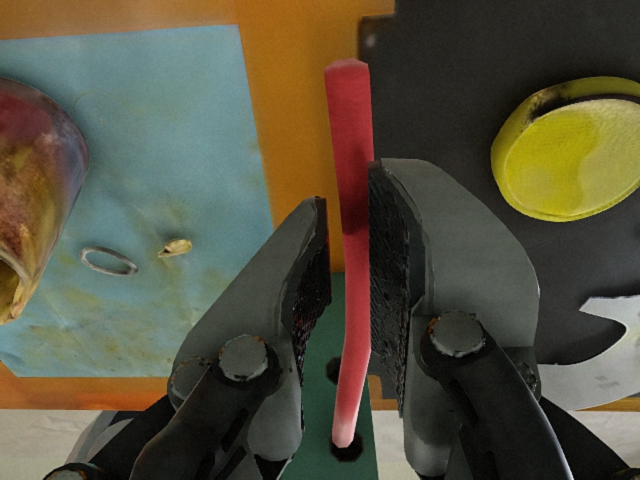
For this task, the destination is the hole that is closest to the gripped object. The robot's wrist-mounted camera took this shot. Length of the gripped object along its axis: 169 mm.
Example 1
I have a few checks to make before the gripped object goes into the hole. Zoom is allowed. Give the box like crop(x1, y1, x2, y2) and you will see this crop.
crop(280, 380, 380, 480)
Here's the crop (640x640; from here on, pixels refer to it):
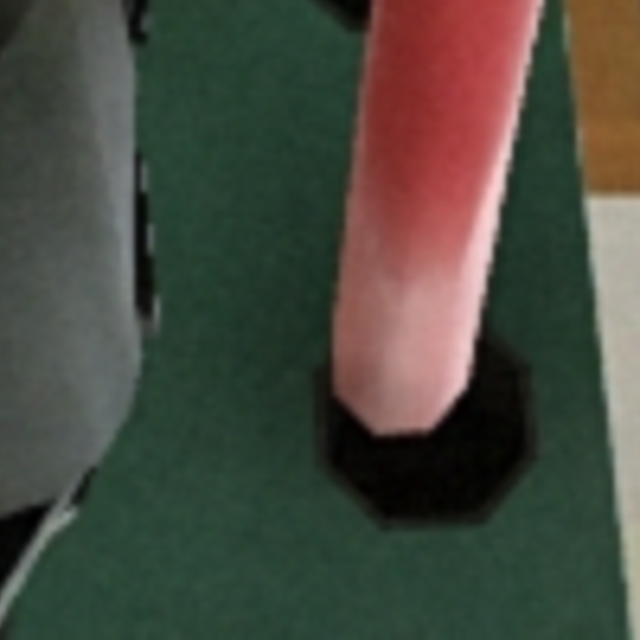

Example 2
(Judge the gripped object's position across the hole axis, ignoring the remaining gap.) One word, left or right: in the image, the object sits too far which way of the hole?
left

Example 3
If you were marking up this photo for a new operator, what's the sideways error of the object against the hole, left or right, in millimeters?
Left, 1.6 mm

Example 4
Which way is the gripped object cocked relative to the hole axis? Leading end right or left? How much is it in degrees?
Left, 1 degree
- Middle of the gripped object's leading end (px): (399, 363)
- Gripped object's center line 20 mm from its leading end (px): (399, 229)
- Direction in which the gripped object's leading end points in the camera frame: [0.03, 0.67, 0.74]
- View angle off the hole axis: 22 degrees
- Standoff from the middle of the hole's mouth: 7.9 mm
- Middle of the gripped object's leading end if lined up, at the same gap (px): (423, 367)
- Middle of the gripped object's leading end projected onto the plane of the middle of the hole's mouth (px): (401, 412)
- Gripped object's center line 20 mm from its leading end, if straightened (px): (394, 229)
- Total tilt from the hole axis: 1 degree
